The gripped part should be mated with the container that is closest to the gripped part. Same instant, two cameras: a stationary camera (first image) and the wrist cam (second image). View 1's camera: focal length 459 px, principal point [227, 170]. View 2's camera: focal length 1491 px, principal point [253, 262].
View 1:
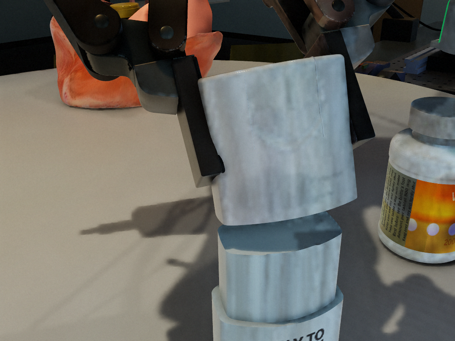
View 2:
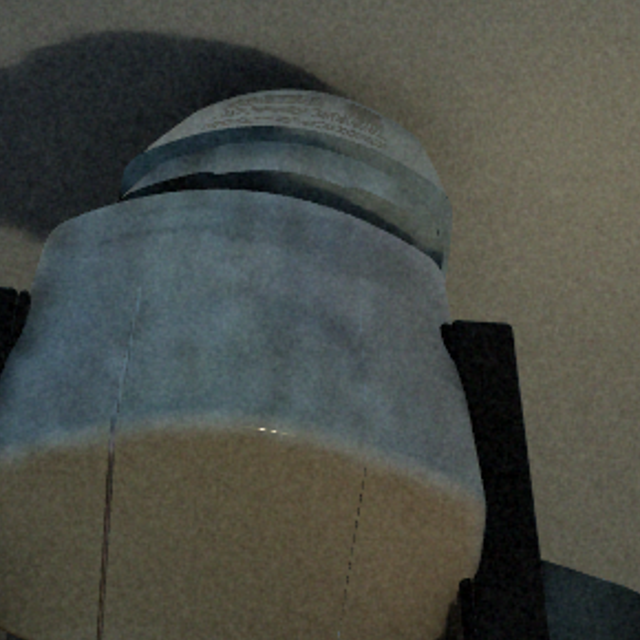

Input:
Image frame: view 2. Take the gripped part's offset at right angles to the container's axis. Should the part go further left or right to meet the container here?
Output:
right
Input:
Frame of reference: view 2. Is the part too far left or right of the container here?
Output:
left
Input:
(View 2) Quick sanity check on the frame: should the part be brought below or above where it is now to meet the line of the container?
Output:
Above
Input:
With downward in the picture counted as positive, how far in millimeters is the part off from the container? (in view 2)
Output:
+2.6 mm
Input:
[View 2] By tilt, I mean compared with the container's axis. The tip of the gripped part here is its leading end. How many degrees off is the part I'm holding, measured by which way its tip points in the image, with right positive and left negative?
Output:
-2.8°
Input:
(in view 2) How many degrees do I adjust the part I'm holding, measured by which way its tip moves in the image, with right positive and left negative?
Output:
2.8°
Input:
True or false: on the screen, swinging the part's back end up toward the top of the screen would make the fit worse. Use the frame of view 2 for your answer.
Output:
False
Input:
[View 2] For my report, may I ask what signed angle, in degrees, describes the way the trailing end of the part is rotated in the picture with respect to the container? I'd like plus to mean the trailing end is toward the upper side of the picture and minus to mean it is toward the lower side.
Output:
-16.3°
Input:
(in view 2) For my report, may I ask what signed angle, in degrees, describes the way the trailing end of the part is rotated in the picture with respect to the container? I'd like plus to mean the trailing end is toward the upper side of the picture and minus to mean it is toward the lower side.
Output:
-16.3°
